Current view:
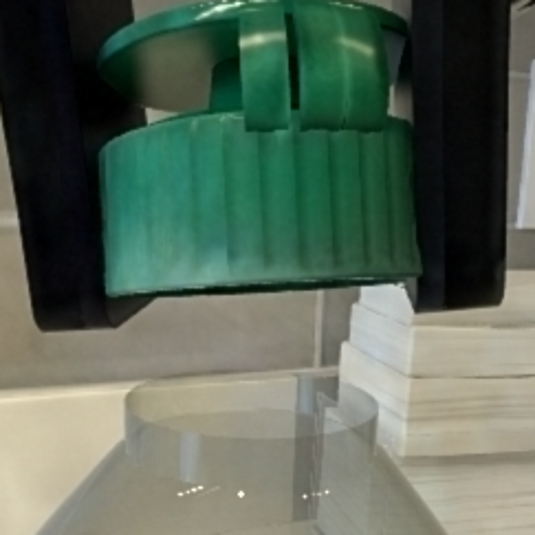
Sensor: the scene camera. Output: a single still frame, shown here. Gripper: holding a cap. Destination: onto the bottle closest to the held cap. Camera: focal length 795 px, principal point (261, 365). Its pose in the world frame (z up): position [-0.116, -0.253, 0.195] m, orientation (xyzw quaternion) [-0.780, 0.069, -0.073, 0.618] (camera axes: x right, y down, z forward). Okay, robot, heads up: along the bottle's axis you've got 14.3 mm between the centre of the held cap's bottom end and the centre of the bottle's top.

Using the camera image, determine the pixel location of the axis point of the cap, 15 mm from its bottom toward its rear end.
(261, 121)
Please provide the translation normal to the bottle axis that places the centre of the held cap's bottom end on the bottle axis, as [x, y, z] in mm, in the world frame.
[-1.7, -1.2, 0.0]
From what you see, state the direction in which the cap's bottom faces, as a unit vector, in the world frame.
[0.05, -0.18, -0.98]
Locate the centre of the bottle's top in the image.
(250, 442)
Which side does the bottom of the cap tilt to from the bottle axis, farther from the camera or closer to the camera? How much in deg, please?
9° closer
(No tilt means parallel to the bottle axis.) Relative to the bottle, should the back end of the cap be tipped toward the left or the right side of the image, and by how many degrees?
Toward the right side, 5 degrees
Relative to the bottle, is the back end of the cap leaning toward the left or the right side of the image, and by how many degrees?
Toward the left side, 5 degrees
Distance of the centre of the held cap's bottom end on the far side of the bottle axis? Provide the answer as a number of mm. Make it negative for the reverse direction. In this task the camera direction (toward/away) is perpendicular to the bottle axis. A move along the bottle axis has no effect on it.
+2
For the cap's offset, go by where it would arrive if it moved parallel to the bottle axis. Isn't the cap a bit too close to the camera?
No
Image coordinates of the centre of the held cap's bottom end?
(270, 288)
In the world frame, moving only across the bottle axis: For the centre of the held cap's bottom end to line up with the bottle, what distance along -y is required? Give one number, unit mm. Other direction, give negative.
+1
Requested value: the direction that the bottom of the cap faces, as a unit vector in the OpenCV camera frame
[0.06, 1.00, 0.06]
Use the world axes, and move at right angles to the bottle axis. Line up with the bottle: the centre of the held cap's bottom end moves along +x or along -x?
-x
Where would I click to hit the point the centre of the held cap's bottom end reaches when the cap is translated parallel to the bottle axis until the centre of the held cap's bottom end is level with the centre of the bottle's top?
(265, 437)
